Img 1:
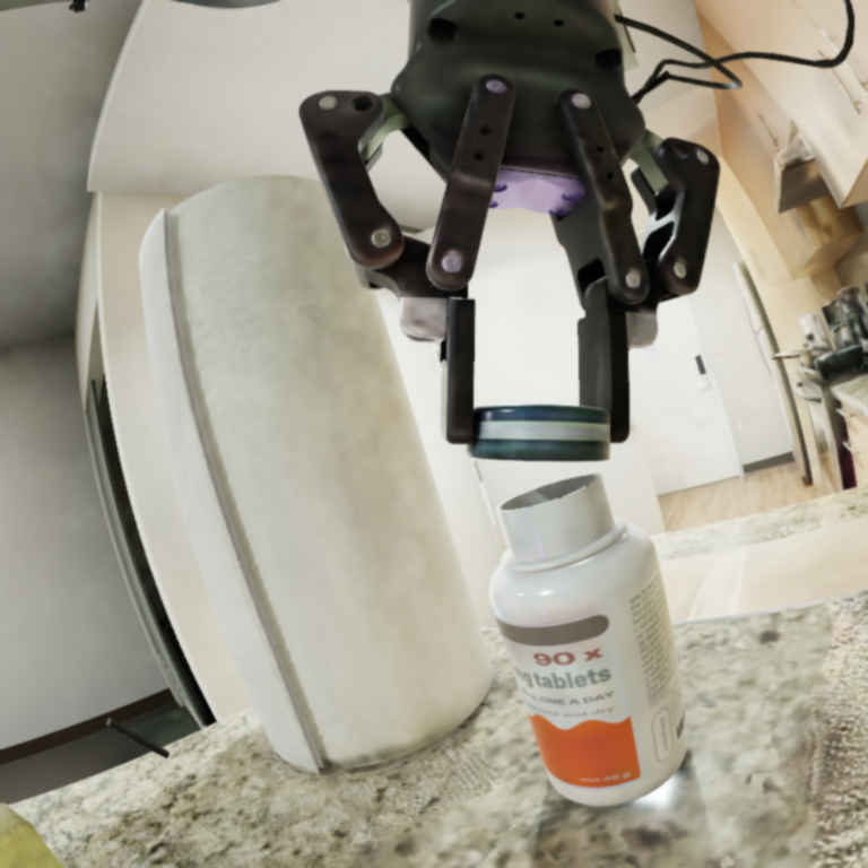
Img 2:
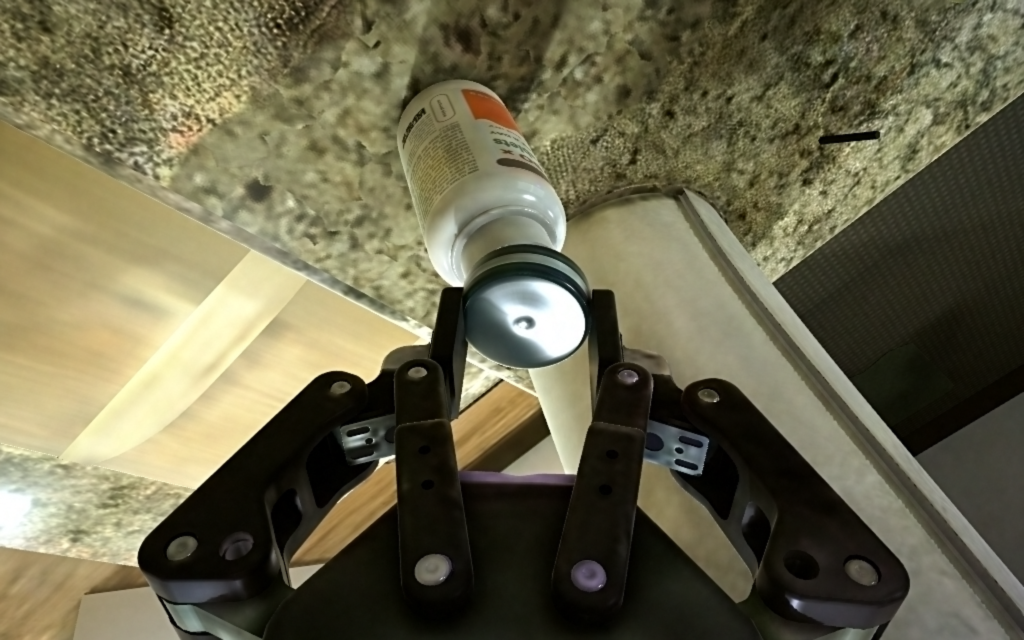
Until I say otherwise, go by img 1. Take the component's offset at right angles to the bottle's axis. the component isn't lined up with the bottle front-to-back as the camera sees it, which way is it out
forward, toward the camera

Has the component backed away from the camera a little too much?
No

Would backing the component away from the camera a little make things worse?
No

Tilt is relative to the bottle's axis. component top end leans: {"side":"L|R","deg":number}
{"side":"R","deg":20}

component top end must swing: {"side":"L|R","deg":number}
{"side":"L","deg":20}
